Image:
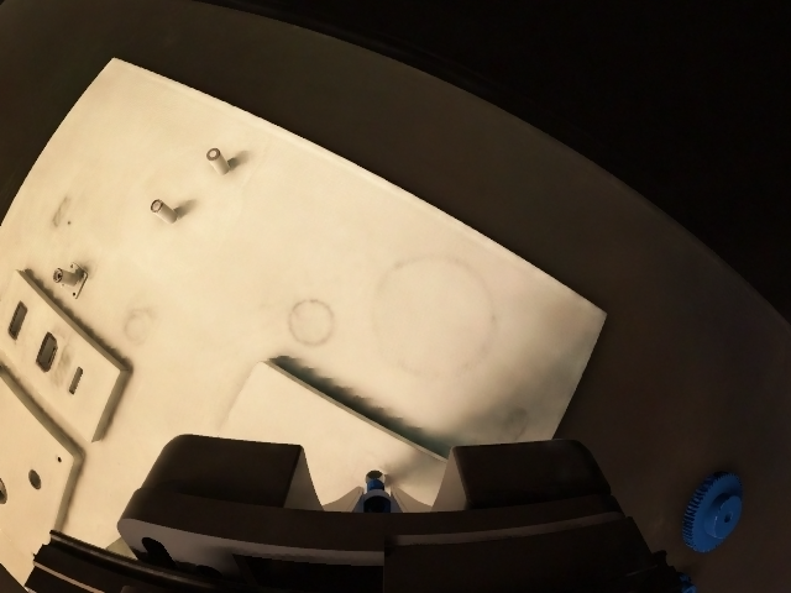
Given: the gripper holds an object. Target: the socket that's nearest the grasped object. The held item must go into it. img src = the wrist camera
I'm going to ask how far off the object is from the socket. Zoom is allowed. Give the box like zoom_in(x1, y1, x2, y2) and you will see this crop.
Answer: zoom_in(310, 420, 440, 550)
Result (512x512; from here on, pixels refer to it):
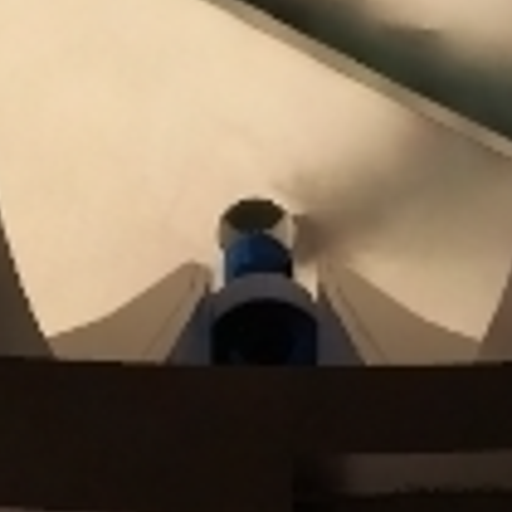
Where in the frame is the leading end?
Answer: [257, 262]
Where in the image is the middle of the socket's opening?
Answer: [256, 233]
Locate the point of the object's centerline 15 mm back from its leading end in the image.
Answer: [261, 308]
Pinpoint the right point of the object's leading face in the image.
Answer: [292, 259]
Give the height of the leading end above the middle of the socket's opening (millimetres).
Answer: 5.0 mm
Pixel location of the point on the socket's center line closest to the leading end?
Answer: [257, 246]
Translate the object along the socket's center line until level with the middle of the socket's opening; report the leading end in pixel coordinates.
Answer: [256, 249]
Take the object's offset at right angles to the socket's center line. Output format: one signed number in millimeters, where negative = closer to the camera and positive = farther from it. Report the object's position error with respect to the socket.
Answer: 2.1
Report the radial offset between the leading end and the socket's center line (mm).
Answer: 2.1 mm
